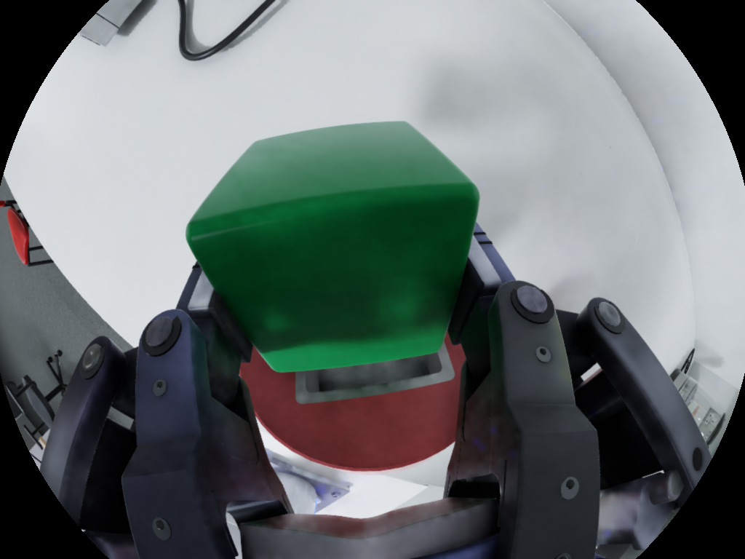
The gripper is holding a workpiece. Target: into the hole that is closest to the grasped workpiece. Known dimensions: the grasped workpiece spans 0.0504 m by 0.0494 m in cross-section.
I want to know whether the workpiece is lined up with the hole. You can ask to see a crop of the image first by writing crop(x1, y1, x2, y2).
crop(110, 90, 510, 490)
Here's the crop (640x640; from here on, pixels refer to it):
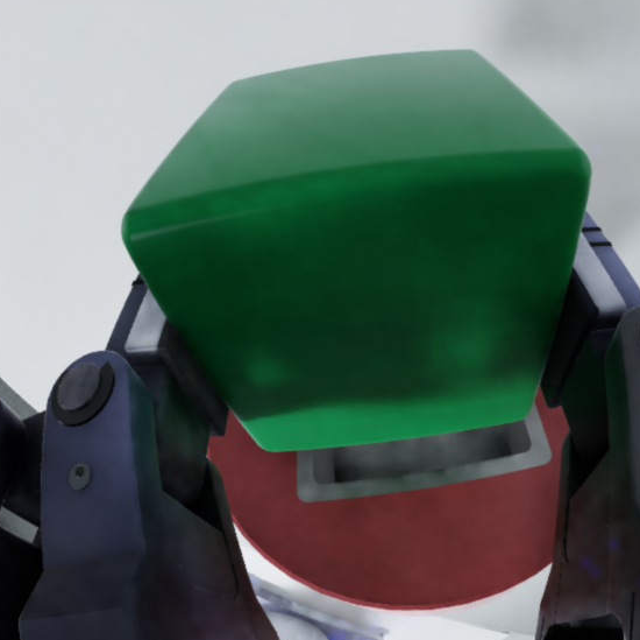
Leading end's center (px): (384, 335)
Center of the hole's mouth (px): (409, 378)
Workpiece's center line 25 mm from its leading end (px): (368, 240)
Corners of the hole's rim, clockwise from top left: (314, 318), (482, 294), (534, 450), (313, 485)
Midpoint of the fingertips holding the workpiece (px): (368, 211)
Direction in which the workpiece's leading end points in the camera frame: [0.05, 0.70, 0.71]
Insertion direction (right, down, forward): [0.06, 0.70, 0.71]
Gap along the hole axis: 21.3 mm
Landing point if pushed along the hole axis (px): (395, 390)
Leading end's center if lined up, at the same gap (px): (401, 322)
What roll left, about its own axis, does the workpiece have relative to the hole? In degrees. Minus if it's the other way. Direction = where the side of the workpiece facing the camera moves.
0.9
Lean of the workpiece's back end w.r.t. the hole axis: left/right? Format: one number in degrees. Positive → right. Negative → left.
0.5
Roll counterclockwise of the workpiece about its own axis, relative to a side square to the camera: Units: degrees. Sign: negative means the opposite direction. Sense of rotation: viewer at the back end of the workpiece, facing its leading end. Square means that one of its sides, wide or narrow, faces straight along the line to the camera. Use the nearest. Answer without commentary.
-3.6
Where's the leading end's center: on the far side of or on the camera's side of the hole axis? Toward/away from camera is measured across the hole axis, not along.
Camera's side
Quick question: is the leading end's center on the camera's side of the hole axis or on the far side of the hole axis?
Camera's side
